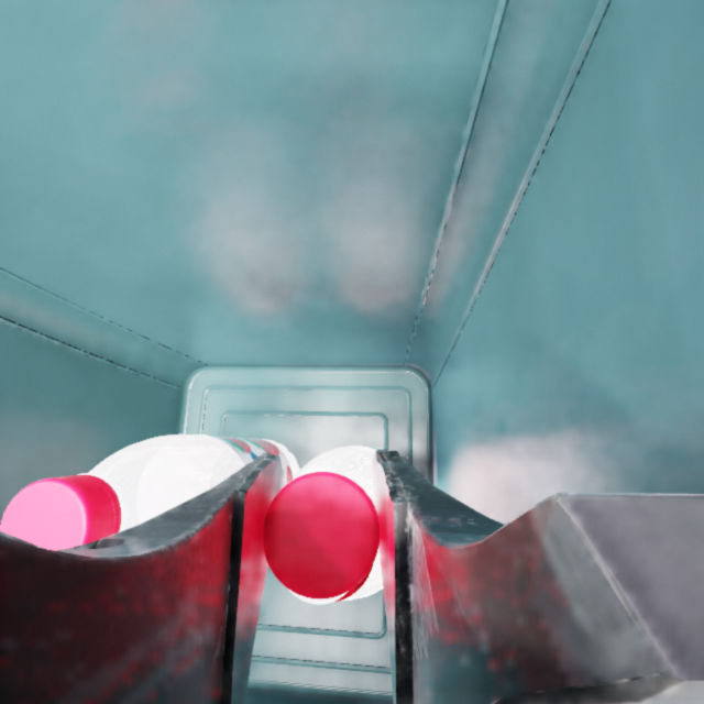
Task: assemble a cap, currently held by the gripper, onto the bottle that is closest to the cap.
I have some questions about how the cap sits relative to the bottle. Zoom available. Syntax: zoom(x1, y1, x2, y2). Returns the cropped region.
zoom(170, 400, 440, 670)
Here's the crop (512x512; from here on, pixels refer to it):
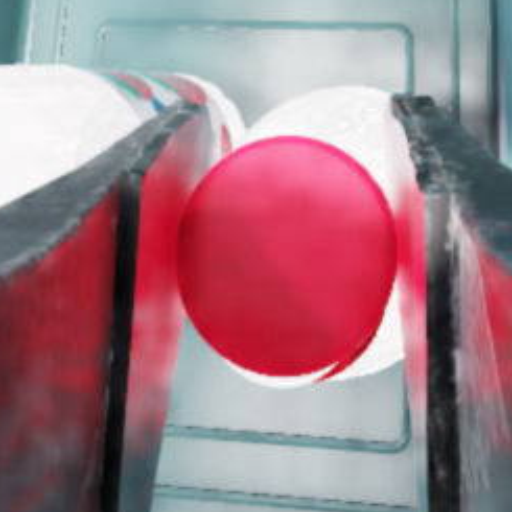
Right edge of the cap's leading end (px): (397, 246)
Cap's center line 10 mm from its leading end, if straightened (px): (280, 257)
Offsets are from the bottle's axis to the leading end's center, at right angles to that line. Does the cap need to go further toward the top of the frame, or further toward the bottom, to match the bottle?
Further toward the bottom
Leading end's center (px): (293, 244)
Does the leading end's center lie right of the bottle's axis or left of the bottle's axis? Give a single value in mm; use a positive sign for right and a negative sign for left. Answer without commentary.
2.5
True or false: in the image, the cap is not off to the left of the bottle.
True
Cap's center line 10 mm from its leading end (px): (287, 249)
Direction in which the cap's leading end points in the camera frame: [0.03, 0.31, 0.95]
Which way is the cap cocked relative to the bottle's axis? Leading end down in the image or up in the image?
Down
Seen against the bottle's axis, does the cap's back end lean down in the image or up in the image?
Up
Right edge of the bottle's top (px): (361, 303)
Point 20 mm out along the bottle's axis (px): (250, 337)
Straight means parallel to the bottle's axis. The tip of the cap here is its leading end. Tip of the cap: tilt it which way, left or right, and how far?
5° to the right
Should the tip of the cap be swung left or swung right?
It should be swung right.
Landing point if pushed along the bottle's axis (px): (297, 241)
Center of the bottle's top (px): (280, 300)
